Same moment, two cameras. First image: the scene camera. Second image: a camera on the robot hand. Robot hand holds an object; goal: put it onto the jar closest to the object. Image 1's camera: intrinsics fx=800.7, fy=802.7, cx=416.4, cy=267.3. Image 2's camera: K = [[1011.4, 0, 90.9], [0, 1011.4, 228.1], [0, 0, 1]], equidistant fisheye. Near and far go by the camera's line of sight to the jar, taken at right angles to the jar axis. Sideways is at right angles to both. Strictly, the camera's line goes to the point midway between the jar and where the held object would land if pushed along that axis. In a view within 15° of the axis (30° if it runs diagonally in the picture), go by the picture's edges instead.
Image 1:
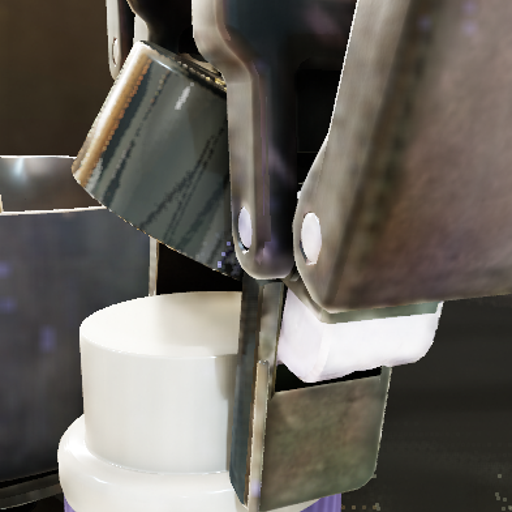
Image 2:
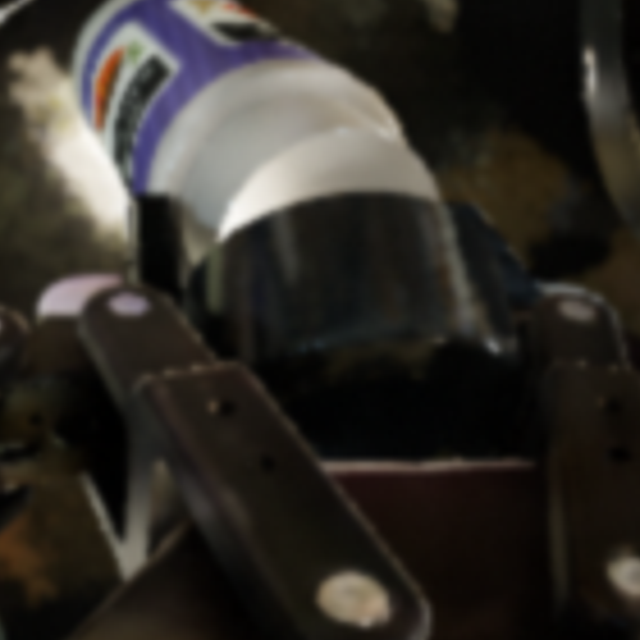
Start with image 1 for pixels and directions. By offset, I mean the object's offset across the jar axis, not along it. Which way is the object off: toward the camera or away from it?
Toward the camera, 4.9 mm.
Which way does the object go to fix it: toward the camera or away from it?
Away from the camera, 4.9 mm.
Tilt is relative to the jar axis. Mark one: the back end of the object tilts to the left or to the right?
right
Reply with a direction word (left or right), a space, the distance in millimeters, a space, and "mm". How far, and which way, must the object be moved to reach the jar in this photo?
left 1.4 mm
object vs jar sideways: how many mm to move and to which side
1.4 mm, left
